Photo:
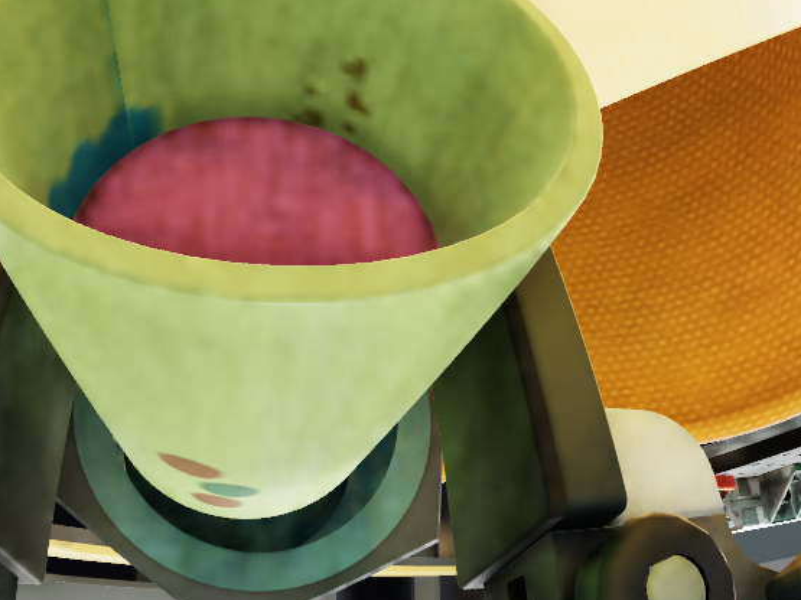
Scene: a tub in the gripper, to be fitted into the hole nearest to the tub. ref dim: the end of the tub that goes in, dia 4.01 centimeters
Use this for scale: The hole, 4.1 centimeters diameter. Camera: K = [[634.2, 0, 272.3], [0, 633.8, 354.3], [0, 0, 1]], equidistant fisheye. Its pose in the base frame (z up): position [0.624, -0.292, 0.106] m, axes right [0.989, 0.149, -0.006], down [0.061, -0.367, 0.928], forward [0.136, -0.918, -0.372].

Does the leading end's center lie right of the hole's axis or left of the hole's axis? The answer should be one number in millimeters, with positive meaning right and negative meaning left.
-2.4
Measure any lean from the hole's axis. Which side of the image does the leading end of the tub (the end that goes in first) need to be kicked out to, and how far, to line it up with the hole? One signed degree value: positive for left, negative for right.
7°
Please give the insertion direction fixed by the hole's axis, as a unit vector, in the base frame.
[0.00, -1.00, 0.00]
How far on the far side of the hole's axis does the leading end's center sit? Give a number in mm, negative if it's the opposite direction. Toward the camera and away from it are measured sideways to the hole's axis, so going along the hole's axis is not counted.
+0.3
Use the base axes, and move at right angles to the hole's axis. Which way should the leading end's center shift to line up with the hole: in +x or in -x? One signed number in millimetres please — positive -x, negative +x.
-2.2
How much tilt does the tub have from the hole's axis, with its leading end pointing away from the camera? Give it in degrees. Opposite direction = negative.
-5
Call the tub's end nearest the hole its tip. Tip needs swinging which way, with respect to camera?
Away from the camera.
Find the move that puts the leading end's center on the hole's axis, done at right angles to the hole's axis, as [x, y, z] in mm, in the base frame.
[2.2, 0.0, 1.0]
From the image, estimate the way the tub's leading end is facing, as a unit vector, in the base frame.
[0.08, -0.99, 0.12]
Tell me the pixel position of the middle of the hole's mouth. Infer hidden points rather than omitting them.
[258, 404]
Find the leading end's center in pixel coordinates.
[244, 390]
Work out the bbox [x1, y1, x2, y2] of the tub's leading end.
[111, 281, 375, 521]
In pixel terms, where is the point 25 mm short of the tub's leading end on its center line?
[252, 283]
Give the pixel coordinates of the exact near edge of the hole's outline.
[205, 542]
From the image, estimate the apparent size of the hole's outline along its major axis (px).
290
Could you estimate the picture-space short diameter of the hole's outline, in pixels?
274
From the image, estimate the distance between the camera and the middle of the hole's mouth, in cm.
8.8 cm
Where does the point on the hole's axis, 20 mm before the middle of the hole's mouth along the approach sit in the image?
[281, 351]
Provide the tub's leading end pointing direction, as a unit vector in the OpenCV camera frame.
[-0.07, 0.48, 0.87]
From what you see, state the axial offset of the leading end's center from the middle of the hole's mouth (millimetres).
2.7
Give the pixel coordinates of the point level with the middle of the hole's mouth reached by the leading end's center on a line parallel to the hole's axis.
[242, 396]
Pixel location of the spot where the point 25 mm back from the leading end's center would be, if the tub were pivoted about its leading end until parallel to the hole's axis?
[271, 311]
